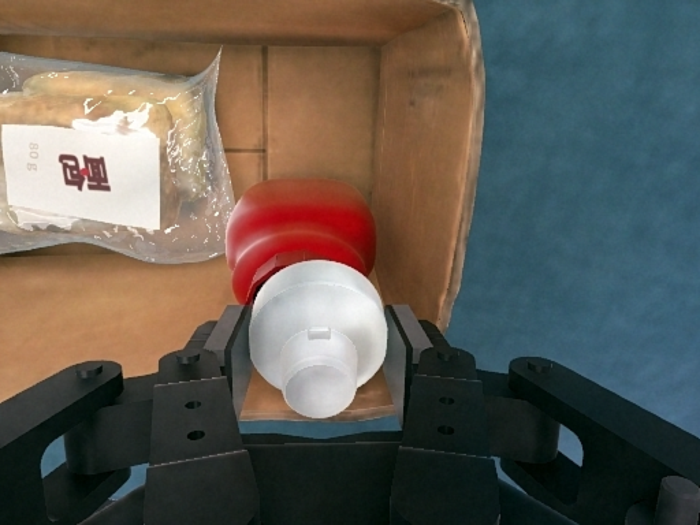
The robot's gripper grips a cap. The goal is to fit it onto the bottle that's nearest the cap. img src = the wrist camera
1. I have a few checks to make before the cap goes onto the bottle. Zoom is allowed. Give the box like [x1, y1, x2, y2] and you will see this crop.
[140, 180, 420, 460]
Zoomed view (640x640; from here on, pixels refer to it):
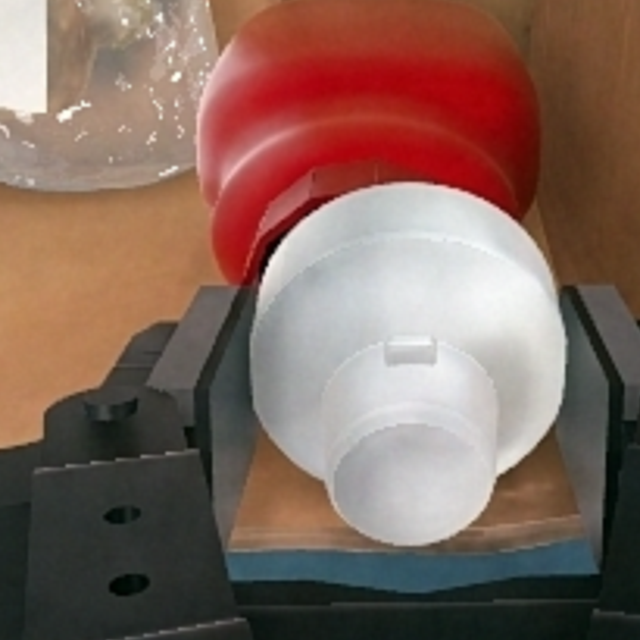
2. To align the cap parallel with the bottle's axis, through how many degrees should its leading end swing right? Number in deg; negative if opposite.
0
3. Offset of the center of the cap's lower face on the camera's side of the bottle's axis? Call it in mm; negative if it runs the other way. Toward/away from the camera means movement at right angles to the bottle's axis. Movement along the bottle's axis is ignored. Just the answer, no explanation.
0.6
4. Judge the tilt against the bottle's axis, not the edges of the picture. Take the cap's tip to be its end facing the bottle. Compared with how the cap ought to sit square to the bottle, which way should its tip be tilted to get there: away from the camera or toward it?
Away from the camera
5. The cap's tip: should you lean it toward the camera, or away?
away
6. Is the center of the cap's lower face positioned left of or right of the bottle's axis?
Right
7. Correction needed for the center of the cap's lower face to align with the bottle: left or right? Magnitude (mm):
Left, 6.2 mm
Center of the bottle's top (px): (364, 306)
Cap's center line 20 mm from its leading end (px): (409, 402)
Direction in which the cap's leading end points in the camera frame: [-0.06, -0.45, 0.89]
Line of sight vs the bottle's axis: 25°
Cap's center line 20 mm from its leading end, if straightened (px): (411, 385)
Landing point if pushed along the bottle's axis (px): (408, 301)
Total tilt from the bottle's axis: 7°
